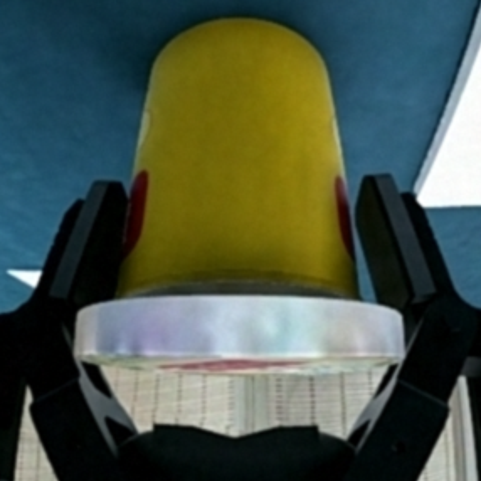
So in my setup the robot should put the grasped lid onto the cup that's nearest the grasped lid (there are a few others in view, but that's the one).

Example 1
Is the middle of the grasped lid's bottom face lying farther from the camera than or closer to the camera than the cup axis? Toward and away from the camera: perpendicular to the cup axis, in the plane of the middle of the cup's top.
Closer
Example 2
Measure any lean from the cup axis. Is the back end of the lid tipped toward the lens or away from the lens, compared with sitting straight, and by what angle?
Away from the lens, 5°
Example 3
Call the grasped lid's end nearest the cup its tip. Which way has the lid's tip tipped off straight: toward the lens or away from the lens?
Toward the lens, by 5°.
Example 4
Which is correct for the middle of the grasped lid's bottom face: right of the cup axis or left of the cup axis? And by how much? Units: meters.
0.000 m
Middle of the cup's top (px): (238, 321)
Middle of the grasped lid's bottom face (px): (239, 330)
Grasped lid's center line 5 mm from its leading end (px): (239, 352)
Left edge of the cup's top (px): (115, 317)
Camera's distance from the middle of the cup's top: 11.6 cm
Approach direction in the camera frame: [0.00, -0.87, 0.50]
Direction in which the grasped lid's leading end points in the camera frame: [0.01, -0.90, 0.43]
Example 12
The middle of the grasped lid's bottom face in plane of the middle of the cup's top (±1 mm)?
No
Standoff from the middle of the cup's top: 0.007 m
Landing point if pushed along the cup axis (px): (239, 301)
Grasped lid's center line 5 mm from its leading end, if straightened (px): (239, 352)
